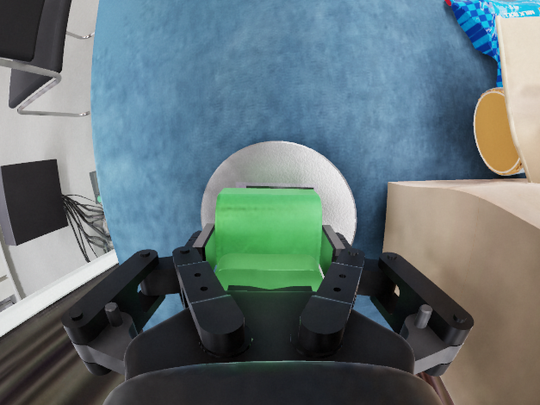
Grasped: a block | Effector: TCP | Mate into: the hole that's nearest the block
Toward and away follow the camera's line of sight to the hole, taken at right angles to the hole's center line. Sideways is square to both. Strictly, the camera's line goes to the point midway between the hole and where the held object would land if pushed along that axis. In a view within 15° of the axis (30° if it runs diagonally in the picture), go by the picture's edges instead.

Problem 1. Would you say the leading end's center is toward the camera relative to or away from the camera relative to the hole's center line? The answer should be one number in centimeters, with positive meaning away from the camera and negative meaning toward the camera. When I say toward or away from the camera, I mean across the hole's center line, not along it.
-0.3

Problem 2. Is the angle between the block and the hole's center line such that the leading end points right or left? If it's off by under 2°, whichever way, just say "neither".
left

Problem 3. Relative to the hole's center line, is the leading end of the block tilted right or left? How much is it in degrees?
left, 9°

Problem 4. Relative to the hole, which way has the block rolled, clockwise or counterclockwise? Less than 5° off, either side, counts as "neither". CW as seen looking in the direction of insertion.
neither

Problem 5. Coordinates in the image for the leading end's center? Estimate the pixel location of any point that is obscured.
[267, 231]

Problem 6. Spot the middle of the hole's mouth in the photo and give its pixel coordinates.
[275, 223]

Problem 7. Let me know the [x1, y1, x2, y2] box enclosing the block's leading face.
[223, 187, 313, 269]

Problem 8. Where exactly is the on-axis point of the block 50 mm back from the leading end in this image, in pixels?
[268, 263]

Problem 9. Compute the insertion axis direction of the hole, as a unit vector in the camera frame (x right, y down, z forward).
[0.16, -0.19, 0.97]

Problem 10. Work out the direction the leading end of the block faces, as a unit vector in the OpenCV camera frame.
[0.00, -0.22, 0.98]

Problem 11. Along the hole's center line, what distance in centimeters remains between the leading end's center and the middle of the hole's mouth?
Unclear at this size: roughly 2.5 to 4.7 cm. A closer look would settle it.

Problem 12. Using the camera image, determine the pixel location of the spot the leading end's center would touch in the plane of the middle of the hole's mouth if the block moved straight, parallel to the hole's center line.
[274, 218]
